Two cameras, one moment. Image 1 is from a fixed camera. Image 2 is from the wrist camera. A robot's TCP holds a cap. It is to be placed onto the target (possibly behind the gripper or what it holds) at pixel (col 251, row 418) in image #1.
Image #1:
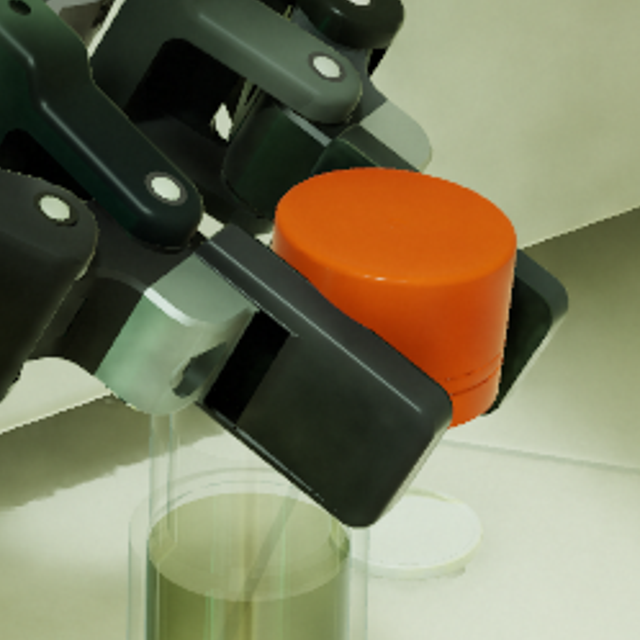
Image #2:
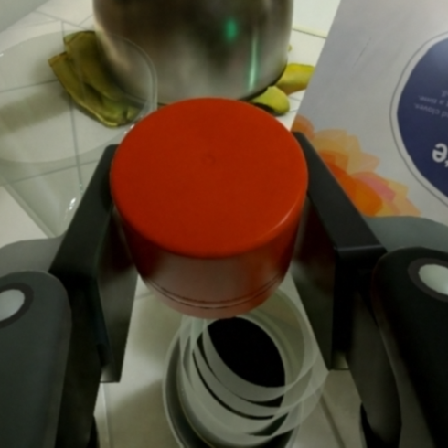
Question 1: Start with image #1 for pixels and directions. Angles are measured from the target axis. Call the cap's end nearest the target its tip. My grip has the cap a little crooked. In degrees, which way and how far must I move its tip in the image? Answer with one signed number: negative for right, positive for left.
-5.0°

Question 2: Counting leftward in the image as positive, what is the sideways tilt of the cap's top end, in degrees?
-5.0°

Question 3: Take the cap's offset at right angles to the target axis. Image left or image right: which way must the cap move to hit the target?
Image left

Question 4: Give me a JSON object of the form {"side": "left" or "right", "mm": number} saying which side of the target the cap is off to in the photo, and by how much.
{"side": "right", "mm": 16}

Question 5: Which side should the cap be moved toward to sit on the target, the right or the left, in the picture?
left

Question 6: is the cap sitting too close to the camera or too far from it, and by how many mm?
too far from the camera, 2 mm

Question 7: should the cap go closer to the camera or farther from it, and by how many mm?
closer to the camera, 2 mm

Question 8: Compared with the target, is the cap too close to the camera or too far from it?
Too far
